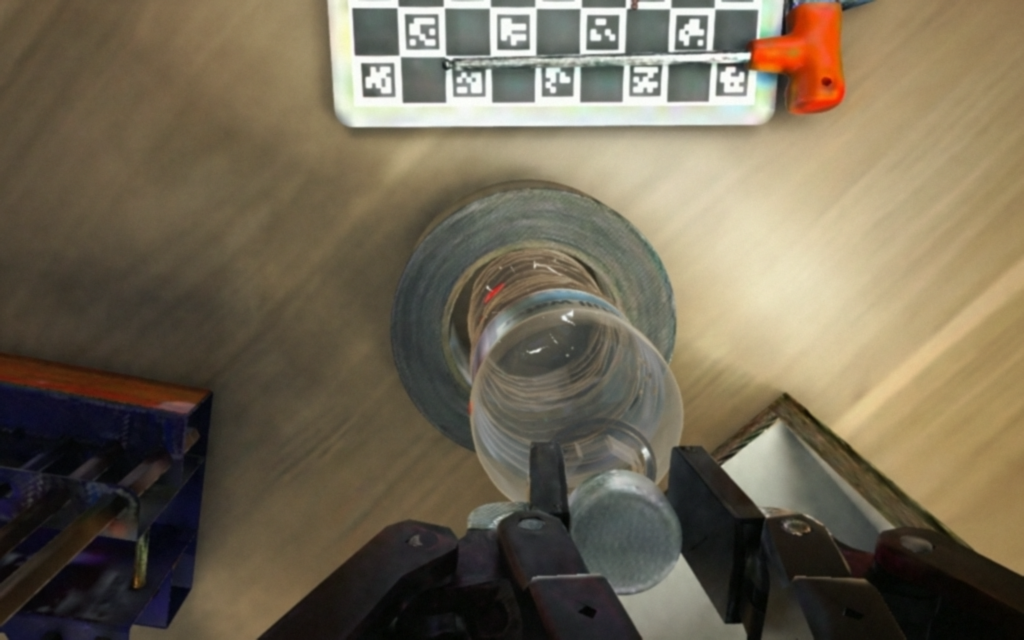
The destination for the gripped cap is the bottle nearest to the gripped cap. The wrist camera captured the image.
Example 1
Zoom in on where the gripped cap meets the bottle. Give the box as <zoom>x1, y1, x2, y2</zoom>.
<zoom>530, 360, 760, 590</zoom>
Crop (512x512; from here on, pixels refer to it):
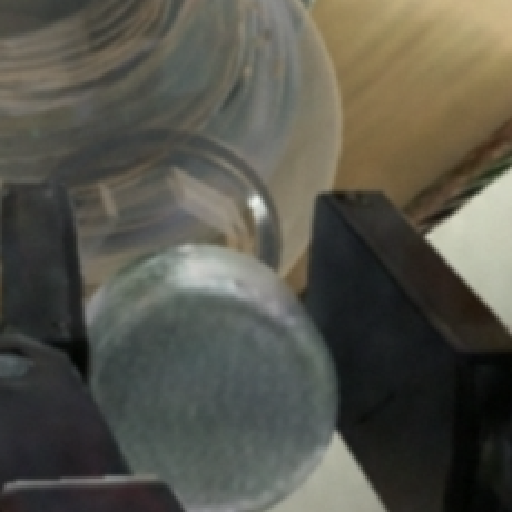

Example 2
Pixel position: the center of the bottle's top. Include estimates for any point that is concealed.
(162, 287)

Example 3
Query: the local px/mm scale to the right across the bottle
9.4

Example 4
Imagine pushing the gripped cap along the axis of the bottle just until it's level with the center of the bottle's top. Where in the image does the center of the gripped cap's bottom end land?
(183, 335)

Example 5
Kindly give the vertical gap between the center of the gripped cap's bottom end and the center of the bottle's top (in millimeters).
5 mm

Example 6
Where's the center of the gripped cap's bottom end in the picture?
(192, 360)

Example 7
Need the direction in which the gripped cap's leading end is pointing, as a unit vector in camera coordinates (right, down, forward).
[-0.05, -0.22, 0.97]

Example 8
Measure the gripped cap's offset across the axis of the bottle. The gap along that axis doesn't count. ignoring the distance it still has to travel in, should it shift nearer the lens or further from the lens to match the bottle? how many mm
nearer the lens, 6 mm

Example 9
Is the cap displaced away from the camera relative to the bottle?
Yes

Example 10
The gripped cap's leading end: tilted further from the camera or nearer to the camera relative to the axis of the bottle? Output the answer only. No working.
Further

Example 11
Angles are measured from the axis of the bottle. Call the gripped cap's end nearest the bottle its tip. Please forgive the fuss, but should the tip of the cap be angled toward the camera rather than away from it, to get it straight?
Yes

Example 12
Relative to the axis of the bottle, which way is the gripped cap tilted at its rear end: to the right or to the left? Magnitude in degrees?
Right, 1°

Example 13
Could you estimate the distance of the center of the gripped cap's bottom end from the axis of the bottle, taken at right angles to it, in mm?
6 mm
